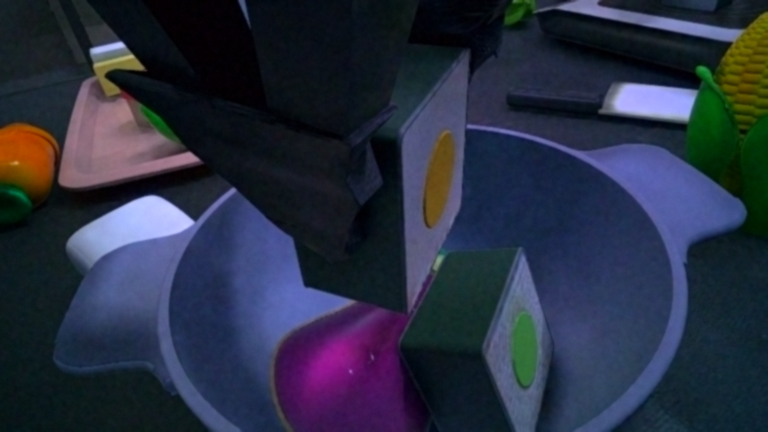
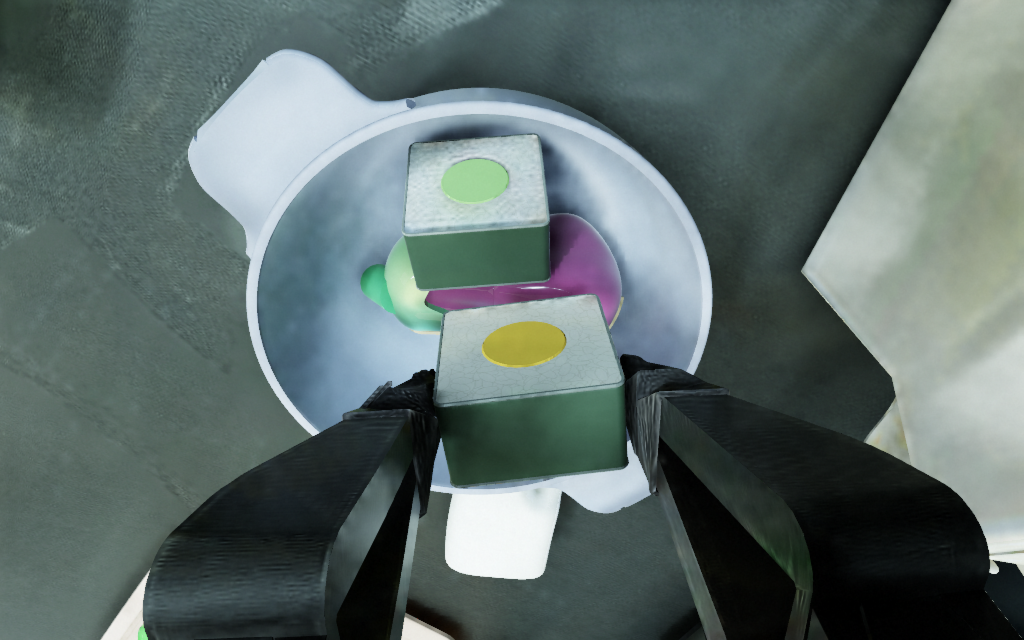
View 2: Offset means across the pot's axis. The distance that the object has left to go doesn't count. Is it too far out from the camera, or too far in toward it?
Too far in toward the camera, 1.1 mm.

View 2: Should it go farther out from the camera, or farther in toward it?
Farther out from the camera, 1.1 mm.

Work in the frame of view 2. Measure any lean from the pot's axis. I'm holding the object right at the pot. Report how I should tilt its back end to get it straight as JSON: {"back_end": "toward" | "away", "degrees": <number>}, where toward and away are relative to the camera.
{"back_end": "away", "degrees": 3}

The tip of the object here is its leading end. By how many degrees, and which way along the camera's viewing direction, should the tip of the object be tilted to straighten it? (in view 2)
3° toward the camera

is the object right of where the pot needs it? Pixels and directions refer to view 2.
yes

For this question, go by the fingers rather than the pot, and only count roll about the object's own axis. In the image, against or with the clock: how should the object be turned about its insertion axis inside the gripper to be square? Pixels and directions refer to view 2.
with the clock

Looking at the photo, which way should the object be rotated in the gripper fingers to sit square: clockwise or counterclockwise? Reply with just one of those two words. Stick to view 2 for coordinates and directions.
clockwise

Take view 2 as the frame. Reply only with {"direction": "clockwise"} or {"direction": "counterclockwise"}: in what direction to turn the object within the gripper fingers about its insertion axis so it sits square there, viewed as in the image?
{"direction": "clockwise"}
